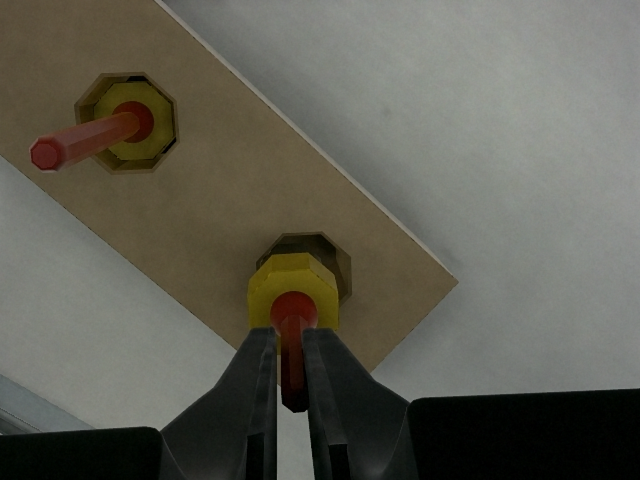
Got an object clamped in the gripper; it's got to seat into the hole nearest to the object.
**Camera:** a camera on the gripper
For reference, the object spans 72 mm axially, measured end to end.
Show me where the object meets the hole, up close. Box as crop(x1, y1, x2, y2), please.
crop(150, 140, 380, 370)
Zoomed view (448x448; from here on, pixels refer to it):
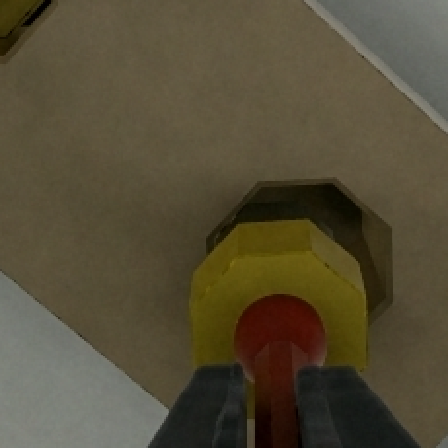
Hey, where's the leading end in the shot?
[275, 256]
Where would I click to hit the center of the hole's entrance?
[301, 269]
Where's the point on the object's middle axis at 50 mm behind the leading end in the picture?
[283, 408]
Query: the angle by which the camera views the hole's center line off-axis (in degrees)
16 degrees
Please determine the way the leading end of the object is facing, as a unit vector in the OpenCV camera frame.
[-0.05, -0.28, 0.96]
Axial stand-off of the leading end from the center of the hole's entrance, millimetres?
2 mm
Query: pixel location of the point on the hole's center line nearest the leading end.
[301, 274]
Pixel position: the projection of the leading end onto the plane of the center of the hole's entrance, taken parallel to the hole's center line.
[275, 251]
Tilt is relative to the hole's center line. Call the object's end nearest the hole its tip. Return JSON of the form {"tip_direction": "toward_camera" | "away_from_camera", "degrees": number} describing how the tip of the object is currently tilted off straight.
{"tip_direction": "toward_camera", "degrees": 3}
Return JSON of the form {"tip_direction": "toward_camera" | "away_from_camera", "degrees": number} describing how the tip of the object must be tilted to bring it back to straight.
{"tip_direction": "away_from_camera", "degrees": 3}
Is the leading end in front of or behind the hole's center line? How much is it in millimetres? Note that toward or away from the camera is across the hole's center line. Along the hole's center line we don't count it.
In front, 3 mm
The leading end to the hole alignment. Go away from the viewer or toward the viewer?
Away
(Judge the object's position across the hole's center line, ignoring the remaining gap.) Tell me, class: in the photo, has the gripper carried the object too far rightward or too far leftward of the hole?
It has carried it too far leftward.
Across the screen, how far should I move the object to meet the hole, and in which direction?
3 mm to the right
